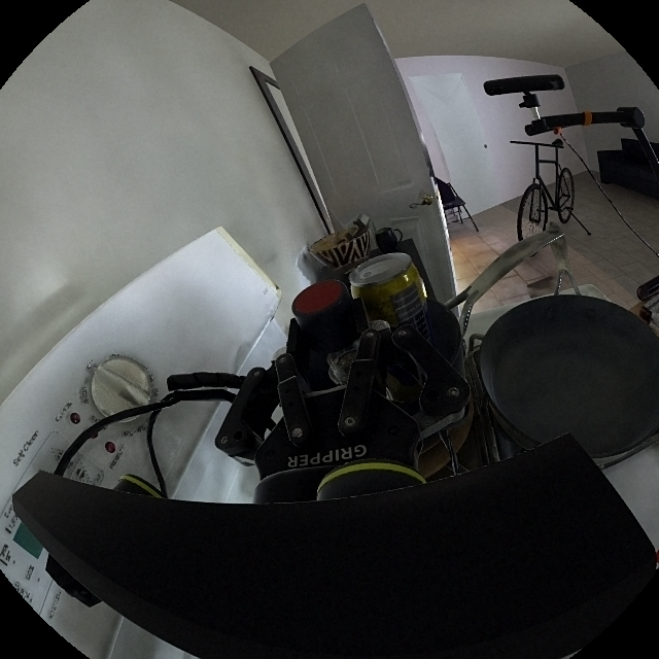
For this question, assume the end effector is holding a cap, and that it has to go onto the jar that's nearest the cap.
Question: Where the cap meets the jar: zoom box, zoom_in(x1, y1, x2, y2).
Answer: zoom_in(260, 270, 410, 420)
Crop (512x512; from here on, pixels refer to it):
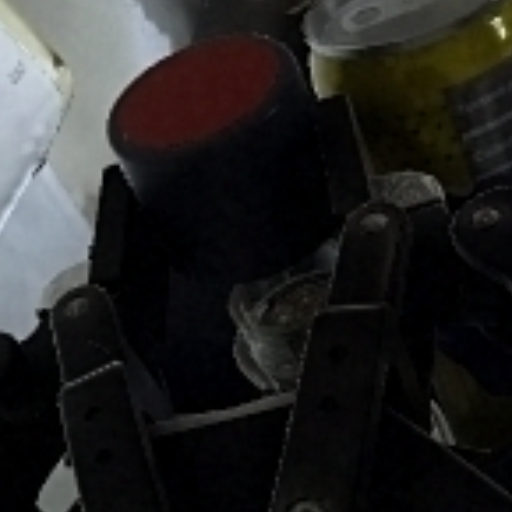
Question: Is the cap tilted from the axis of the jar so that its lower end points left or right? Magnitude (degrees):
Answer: left, 0.3 deg
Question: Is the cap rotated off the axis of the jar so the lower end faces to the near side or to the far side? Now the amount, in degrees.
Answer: far side, 8.6 deg
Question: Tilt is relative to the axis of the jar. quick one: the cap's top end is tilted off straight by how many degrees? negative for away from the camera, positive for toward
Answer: +8.6°
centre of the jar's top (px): (293, 284)
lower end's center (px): (254, 210)
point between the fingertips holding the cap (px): (239, 160)
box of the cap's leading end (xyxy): [161, 144, 351, 286]
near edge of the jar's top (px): (312, 323)
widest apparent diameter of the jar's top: 143 px
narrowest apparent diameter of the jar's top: 81 px
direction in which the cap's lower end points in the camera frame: [0.35, 0.71, 0.61]
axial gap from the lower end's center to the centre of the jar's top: 24 mm
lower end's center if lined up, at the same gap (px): (254, 203)
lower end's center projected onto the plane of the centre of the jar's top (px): (293, 291)
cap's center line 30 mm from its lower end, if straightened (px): (198, 95)
